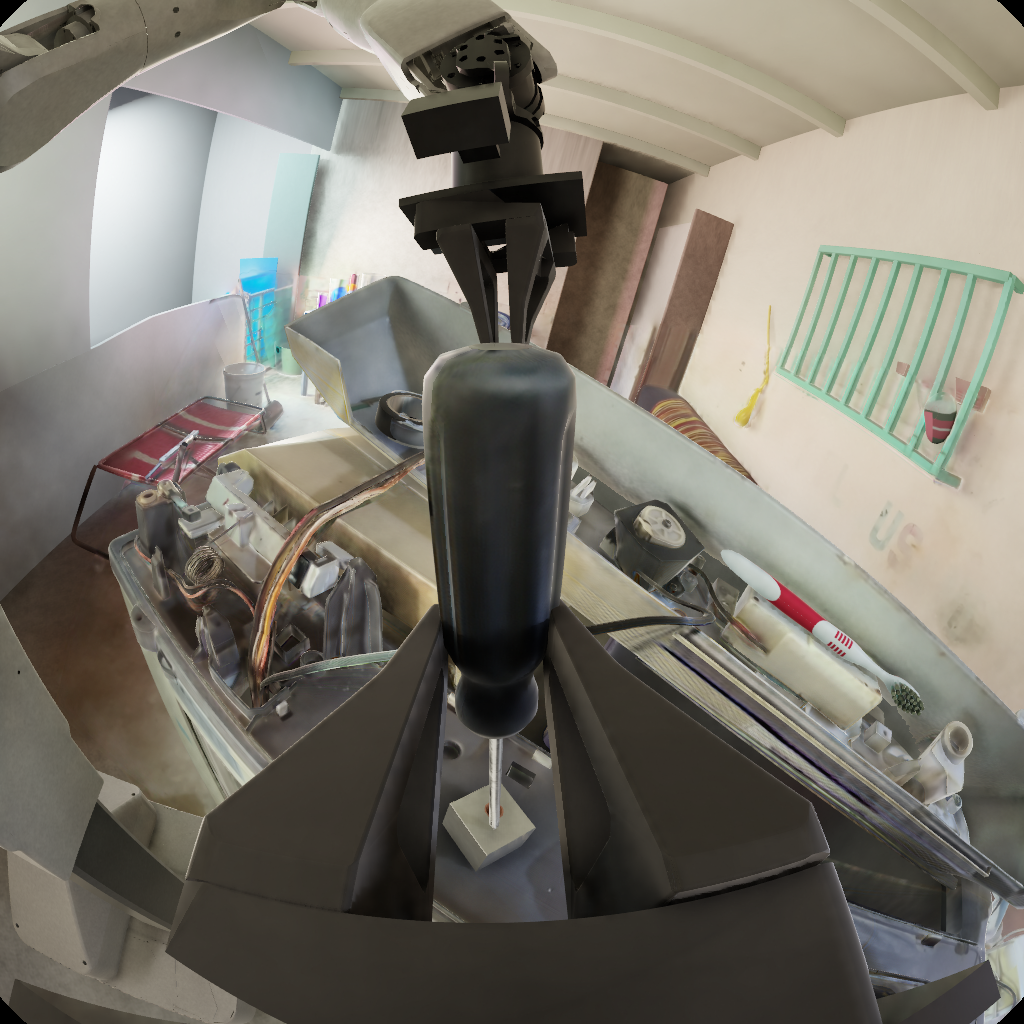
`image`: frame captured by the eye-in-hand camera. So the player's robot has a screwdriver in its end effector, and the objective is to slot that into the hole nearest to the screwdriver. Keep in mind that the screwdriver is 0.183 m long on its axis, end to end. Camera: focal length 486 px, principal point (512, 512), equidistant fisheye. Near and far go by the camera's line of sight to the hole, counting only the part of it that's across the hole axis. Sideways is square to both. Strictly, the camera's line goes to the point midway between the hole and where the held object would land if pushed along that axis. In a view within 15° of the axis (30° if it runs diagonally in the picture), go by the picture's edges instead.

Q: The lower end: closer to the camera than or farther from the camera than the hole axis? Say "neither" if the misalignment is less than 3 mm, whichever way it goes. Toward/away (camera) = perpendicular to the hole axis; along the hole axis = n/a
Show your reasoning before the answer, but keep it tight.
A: Lower end at (494, 828), hole at (494, 810)
Gap along the axis ≈ 0.7 mm
Pushed straight in, it lands at (493, 829)
Its miss has a component of 16.9 px closer to the camera
Scale that way ≈ 2.06 px/mm
Offset = 16.9 / 2.06 = 8.2 mm
Answer: Closer
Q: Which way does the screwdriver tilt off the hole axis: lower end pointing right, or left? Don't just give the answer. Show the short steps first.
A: Lower end at (494, 828)
50 mm back along its center line: (493, 773)
If it were straight, that would be at (525, 777)
The difference has a component of 29.9 px left
At about 2.99 px/mm, that's 29.9 / 2.99 = 10.0 mm
Its tail end leans asin(10.0 / 50) = 12° that way, so its lower end points right
Answer: Right
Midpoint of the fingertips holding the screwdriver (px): (494, 620)
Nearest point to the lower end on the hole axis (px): (494, 809)
